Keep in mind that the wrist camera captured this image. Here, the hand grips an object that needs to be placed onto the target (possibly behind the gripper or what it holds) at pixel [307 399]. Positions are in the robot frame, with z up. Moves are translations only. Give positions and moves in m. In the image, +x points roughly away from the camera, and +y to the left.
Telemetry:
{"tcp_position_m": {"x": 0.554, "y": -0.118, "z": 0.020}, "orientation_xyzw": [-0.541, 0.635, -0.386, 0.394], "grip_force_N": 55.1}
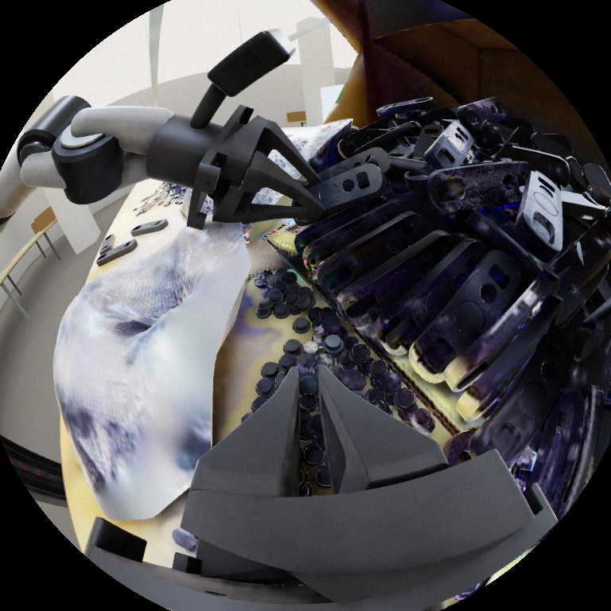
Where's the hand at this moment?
{"x": 0.554, "y": -0.118, "z": 0.020}

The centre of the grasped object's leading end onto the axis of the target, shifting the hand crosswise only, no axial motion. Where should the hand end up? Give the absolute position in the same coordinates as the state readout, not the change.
{"x": 0.547, "y": -0.116, "z": 0.020}
